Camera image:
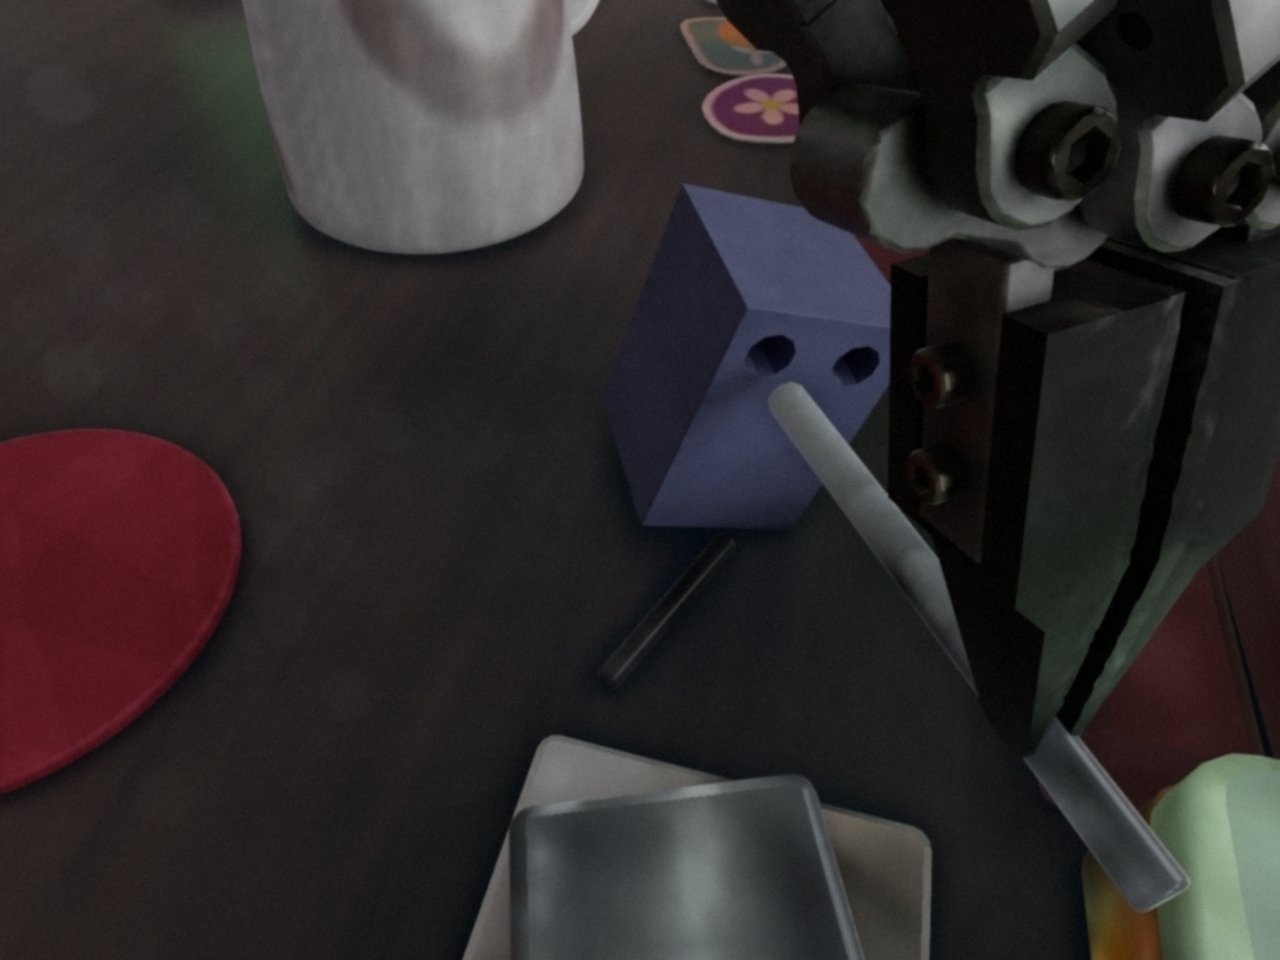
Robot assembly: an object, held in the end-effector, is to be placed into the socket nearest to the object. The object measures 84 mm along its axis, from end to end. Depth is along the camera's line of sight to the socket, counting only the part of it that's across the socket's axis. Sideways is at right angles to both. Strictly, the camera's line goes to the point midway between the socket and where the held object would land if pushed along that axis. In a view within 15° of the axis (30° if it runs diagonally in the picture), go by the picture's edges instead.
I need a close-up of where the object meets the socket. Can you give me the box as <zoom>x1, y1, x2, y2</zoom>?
<zoom>670, 260, 970, 560</zoom>
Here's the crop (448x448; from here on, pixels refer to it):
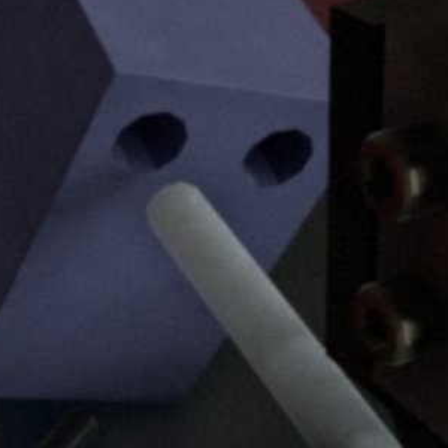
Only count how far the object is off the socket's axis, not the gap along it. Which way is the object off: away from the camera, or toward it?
away
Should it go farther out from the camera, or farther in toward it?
Farther in toward the camera, 1.3 mm.
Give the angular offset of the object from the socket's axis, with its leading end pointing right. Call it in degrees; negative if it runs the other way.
-7.7
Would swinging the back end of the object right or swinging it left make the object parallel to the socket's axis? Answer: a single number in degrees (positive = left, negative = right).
+7.7
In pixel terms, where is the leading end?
(169, 201)
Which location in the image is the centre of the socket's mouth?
(149, 143)
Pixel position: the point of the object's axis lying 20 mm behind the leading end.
(262, 324)
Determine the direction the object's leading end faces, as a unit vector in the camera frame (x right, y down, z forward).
[-0.37, -0.69, 0.62]
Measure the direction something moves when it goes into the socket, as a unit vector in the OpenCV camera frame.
[-0.23, -0.73, 0.64]
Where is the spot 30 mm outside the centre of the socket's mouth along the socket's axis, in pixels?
(249, 334)
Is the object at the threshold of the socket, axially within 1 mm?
No
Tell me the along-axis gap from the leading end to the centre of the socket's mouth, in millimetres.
8.2
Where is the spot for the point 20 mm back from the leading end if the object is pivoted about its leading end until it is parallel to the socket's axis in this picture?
(236, 332)
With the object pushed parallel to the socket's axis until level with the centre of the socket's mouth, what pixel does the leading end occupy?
(145, 155)
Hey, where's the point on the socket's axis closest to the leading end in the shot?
(174, 190)
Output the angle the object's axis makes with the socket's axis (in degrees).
8.2
